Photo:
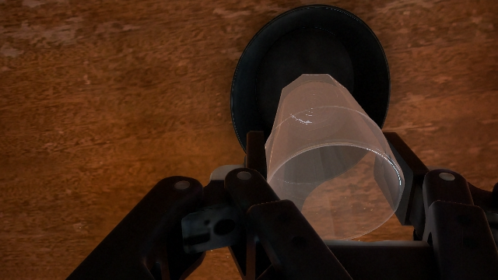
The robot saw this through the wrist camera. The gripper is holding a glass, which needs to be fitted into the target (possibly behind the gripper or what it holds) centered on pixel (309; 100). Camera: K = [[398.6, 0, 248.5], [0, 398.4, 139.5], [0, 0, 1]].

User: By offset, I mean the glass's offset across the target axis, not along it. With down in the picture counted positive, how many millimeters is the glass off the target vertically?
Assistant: -1.4 mm

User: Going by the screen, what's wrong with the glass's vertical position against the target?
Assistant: It's high

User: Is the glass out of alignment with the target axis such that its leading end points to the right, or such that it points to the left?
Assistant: left

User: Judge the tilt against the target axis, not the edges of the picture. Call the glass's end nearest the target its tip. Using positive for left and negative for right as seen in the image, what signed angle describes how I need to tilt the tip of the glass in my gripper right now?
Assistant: -4°

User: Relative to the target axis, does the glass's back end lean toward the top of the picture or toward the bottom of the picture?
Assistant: down

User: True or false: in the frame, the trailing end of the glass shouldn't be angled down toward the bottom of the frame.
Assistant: True

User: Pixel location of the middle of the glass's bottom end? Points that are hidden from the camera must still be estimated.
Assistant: [312, 102]

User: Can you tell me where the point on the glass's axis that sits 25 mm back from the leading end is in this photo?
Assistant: [318, 133]

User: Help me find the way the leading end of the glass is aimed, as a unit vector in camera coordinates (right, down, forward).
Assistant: [0.02, -0.60, 0.80]

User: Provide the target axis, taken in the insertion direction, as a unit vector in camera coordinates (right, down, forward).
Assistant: [0.09, -0.30, 0.95]

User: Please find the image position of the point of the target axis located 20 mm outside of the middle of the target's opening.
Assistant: [311, 109]

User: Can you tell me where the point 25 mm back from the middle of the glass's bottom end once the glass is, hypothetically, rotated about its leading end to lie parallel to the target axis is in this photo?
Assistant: [315, 115]

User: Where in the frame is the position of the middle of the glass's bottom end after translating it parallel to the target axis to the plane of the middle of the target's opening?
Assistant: [311, 97]
